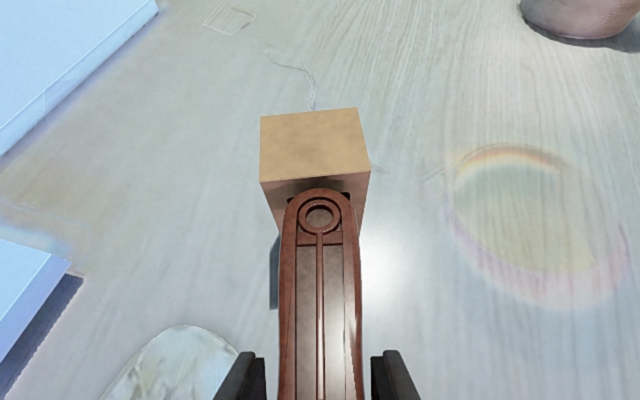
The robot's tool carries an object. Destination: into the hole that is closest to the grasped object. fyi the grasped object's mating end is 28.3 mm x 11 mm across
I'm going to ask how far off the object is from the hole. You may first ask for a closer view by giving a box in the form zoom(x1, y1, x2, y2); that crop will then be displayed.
zoom(180, 90, 490, 400)
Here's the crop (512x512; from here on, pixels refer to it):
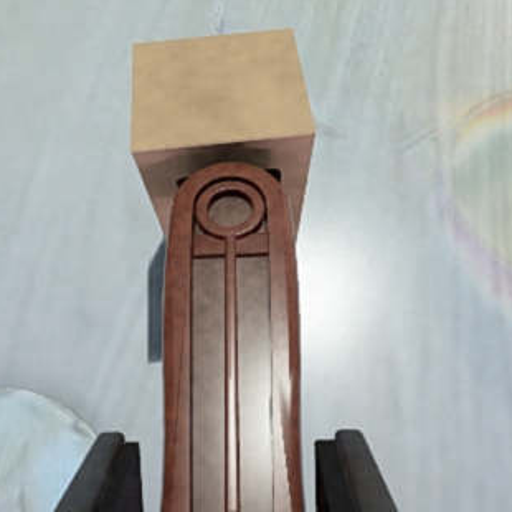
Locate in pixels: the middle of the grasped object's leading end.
(230, 172)
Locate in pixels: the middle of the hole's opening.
(229, 184)
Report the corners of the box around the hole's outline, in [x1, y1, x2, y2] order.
[175, 167, 281, 199]
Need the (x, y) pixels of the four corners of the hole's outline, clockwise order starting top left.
(175, 178), (281, 167), (279, 189), (181, 199)
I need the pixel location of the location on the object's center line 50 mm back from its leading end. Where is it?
(231, 375)
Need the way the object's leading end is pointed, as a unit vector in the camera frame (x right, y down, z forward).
[-0.01, -0.78, 0.62]
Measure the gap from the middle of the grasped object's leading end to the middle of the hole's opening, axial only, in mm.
4.6 mm
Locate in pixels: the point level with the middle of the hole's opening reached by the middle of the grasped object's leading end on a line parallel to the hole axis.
(228, 157)
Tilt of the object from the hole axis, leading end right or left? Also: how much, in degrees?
Right, 4.4°
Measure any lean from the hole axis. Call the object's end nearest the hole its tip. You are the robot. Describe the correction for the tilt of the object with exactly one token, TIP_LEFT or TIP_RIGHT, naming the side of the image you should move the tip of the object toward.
TIP_LEFT
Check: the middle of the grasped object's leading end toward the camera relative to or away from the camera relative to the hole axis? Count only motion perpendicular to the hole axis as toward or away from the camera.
Toward
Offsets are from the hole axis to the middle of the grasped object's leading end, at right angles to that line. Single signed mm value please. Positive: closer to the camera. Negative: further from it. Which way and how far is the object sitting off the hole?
13.5
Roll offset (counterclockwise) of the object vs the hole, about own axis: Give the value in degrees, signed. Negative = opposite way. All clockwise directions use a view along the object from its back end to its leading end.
0.0
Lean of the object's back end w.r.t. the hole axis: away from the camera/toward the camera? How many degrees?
Toward, 7.6°
